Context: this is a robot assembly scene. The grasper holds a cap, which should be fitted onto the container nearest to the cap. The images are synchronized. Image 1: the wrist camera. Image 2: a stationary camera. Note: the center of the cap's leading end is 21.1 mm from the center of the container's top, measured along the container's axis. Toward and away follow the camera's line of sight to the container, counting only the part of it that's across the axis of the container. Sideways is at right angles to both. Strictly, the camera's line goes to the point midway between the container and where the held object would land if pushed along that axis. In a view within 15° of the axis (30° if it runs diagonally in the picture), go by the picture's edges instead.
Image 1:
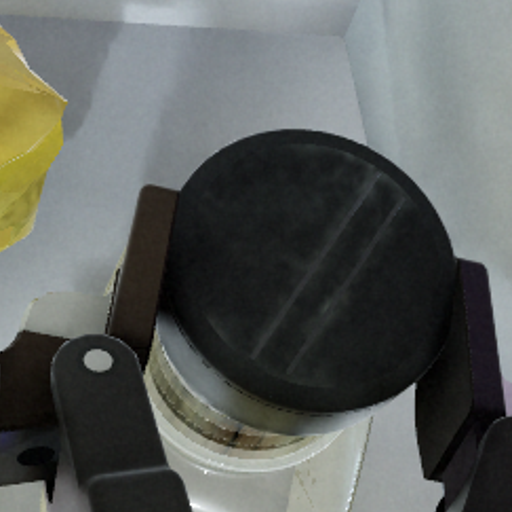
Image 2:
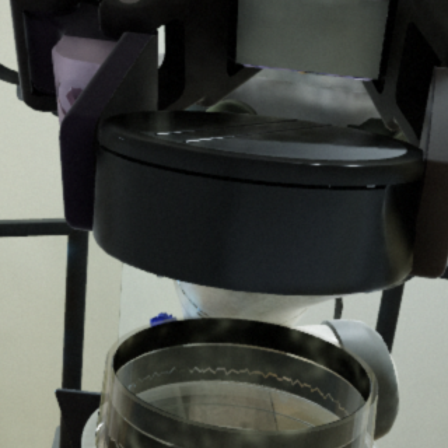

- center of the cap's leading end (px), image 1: (292, 299)
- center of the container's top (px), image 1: (265, 324)
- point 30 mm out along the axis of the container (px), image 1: (300, 261)
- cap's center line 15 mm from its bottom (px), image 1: (312, 270)
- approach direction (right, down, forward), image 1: [-0.31, 0.42, 0.86]
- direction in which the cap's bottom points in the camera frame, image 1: [-0.31, 0.35, 0.88]
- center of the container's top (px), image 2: (242, 367)
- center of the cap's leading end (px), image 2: (251, 248)
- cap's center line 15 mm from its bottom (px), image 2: (261, 160)
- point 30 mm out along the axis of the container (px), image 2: (261, 204)
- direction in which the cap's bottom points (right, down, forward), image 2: [-0.09, 0.93, 0.36]
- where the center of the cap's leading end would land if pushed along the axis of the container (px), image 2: (239, 358)
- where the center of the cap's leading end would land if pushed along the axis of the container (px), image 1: (268, 340)
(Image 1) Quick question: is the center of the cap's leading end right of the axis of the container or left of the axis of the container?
right
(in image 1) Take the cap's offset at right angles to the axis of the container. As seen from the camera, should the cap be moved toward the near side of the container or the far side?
far
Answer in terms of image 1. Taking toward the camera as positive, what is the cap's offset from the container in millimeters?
3.1 mm
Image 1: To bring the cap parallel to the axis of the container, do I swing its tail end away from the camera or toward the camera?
away
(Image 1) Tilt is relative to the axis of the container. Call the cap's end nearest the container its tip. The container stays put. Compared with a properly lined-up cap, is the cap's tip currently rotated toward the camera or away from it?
The tip is rotated 3.6° away from the camera.
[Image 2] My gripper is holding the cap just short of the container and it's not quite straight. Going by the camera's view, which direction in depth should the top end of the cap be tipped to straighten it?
Toward the camera
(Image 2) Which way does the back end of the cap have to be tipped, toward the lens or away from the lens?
Toward the lens
